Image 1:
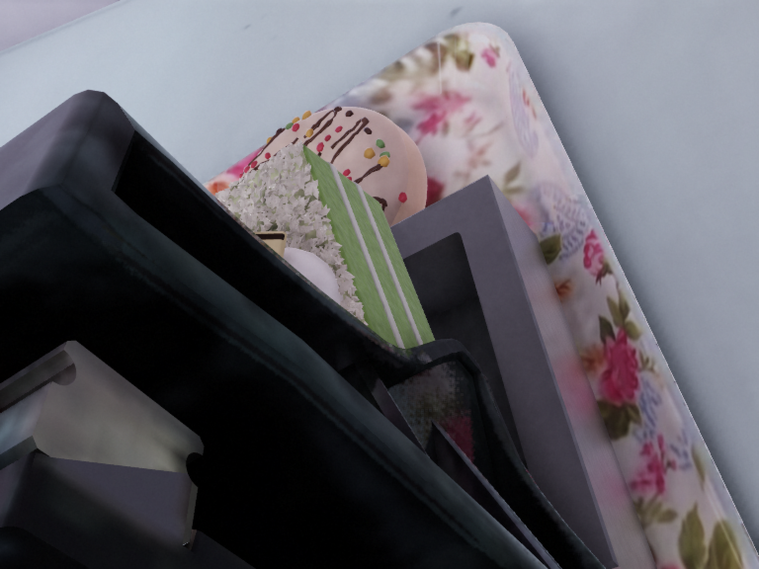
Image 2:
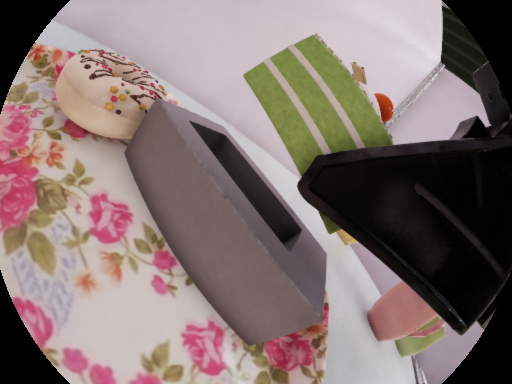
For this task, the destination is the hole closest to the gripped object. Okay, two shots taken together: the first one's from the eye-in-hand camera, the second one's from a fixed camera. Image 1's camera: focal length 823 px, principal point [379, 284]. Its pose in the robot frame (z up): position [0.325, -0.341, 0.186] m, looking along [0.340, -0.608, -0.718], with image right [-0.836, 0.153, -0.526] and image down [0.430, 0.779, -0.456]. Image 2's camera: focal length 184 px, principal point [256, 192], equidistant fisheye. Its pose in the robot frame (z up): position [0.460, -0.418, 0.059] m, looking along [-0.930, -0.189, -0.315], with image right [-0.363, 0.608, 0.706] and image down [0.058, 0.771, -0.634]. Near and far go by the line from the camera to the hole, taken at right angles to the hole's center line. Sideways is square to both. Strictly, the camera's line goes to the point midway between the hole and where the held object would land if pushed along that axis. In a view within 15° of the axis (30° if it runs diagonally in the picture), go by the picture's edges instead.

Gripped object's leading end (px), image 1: [371, 352]
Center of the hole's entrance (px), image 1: [430, 366]
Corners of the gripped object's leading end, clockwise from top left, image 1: [278, 261], [379, 199], [487, 465], [363, 524]
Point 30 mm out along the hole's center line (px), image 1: [359, 310]
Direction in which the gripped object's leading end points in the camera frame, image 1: [0.46, 0.27, 0.84]
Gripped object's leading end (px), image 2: [291, 151]
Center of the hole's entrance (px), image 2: [249, 178]
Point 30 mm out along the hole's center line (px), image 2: [301, 129]
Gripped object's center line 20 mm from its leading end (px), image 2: [336, 126]
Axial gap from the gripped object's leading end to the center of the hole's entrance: 21.1 mm
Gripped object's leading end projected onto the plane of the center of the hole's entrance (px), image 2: [252, 186]
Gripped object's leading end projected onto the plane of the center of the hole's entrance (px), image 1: [421, 389]
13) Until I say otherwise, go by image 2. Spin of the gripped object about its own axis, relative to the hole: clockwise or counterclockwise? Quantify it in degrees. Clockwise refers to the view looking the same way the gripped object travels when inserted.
3° counterclockwise
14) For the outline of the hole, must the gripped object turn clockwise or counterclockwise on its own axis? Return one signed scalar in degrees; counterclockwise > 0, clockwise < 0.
-3
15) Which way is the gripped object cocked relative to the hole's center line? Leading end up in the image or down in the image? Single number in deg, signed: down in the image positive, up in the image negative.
-13
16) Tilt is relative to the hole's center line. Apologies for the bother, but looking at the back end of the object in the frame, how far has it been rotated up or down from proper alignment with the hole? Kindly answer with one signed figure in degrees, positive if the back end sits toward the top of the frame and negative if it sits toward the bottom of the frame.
-13°
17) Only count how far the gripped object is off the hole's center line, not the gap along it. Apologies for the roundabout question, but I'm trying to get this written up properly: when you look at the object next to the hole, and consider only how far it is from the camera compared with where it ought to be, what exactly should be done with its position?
Move it farther from the camera
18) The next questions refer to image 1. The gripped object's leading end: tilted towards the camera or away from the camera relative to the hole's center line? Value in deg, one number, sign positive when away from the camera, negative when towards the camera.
12
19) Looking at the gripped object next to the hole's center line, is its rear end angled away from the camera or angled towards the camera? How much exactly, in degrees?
12° towards
